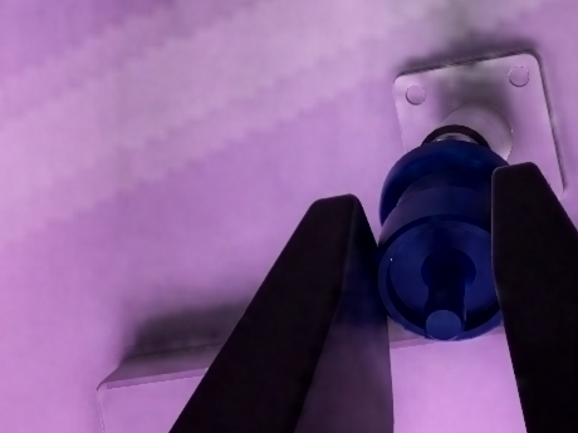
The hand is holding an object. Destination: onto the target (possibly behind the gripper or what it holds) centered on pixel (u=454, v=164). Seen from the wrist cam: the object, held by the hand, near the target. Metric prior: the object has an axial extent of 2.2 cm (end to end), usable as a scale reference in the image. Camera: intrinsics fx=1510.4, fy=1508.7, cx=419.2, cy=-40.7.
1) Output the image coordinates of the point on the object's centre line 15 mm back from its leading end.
[447, 280]
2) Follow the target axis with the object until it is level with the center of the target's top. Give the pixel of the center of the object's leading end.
[466, 183]
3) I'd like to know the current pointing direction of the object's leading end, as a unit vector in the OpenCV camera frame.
[0.06, -0.34, 0.94]
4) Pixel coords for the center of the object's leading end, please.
[453, 201]
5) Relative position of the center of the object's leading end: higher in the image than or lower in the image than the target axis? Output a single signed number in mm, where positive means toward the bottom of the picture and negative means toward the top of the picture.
2.0
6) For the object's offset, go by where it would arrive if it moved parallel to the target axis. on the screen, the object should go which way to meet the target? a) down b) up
b
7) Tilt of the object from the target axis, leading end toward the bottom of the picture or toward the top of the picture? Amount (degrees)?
up, 15°
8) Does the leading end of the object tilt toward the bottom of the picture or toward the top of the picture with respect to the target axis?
up
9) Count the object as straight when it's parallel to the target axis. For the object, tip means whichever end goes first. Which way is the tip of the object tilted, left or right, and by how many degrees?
Left, 8 degrees
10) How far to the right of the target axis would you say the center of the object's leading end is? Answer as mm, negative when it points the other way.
1.3
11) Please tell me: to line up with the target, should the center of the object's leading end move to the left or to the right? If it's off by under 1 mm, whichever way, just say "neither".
left
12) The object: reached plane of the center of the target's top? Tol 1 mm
no
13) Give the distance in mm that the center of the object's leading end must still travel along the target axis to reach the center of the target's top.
8.1 mm
